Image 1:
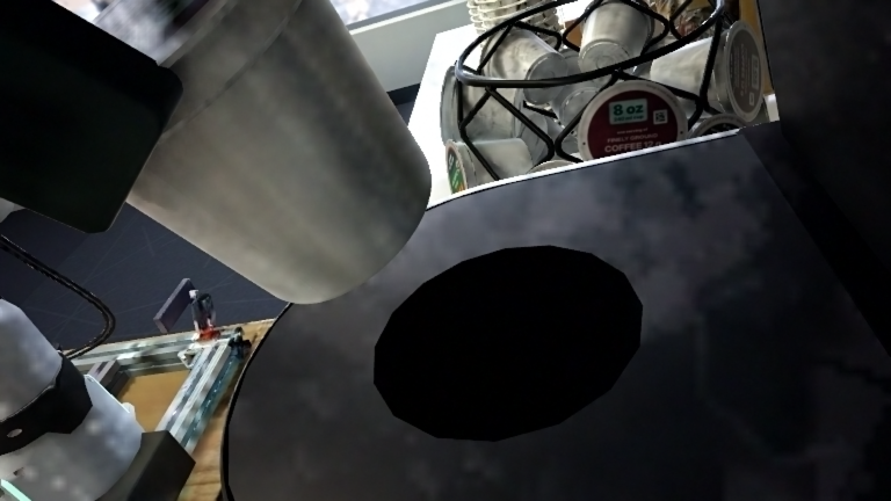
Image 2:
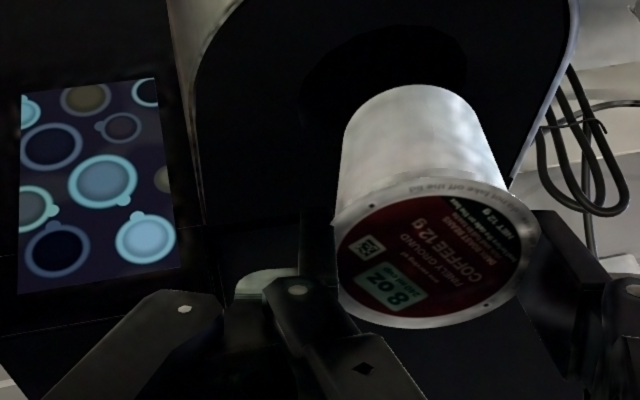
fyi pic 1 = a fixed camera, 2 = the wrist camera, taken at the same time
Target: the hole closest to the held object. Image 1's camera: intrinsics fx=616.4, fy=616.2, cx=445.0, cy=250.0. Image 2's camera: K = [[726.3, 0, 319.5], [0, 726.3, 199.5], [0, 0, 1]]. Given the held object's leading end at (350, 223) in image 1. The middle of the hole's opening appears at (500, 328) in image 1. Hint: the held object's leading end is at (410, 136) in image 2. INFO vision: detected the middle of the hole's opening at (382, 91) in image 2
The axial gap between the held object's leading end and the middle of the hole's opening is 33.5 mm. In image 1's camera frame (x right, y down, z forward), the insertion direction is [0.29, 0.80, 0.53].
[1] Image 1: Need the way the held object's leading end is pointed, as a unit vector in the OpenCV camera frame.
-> [0.49, 0.58, 0.65]

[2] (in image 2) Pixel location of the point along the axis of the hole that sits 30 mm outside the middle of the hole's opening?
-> (410, 166)

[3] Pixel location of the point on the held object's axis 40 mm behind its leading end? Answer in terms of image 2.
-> (425, 245)

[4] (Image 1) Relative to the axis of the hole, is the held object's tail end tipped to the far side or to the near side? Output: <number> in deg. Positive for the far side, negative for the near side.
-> -9.4

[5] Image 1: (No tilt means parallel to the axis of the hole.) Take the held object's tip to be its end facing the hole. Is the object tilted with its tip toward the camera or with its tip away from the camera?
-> It's tilted 9.4° with its tip away from the camera.

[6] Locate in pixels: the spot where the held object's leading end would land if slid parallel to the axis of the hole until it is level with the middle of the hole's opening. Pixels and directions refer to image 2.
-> (376, 48)

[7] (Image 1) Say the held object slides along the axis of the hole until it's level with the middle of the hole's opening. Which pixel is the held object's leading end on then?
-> (409, 356)

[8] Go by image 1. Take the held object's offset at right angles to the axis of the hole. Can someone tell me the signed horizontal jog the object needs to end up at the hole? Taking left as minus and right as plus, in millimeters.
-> +19.5 mm

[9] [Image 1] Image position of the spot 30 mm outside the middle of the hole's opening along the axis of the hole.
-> (460, 206)

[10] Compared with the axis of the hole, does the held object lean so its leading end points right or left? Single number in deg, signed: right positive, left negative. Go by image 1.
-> +15.9
